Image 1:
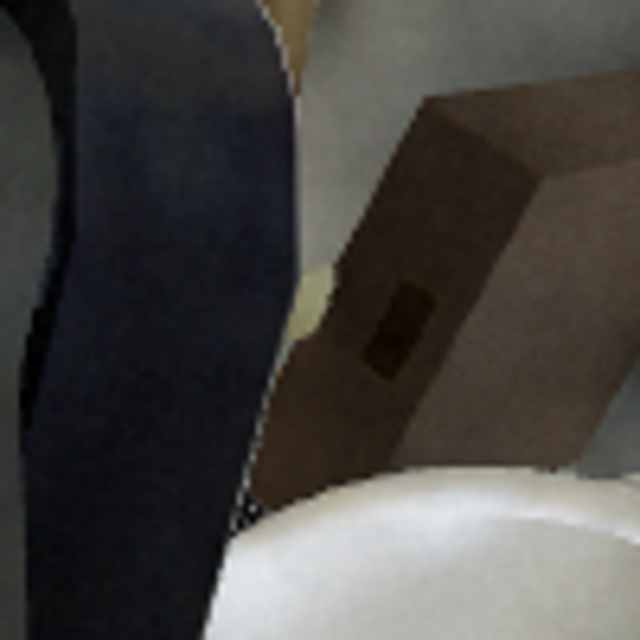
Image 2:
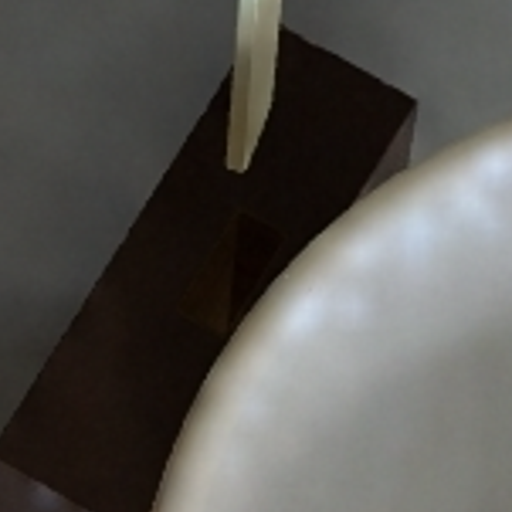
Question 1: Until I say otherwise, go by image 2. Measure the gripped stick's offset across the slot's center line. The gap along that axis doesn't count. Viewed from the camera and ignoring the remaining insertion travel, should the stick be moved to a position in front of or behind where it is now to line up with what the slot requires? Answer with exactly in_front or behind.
in_front
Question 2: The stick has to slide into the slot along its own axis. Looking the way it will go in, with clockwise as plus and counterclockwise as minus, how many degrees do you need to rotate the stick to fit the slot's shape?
+10.0°
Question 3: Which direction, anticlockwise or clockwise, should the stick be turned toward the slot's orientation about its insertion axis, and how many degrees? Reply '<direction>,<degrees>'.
clockwise,10.0
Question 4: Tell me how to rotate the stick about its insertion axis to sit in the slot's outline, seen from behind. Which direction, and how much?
Clockwise, 10.0 degrees
